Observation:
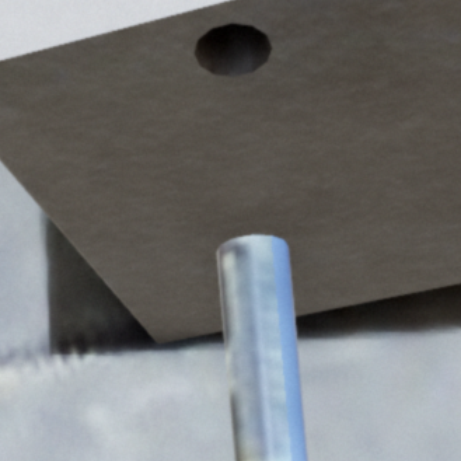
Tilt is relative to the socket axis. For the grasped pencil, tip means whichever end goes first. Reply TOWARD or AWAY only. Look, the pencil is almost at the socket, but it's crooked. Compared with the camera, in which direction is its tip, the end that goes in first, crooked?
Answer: TOWARD
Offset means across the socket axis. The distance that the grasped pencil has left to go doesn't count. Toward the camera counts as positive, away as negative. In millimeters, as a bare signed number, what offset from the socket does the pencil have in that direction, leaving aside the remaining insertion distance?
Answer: -1.8
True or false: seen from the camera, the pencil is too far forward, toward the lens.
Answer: False
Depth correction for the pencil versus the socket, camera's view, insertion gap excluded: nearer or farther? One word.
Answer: nearer
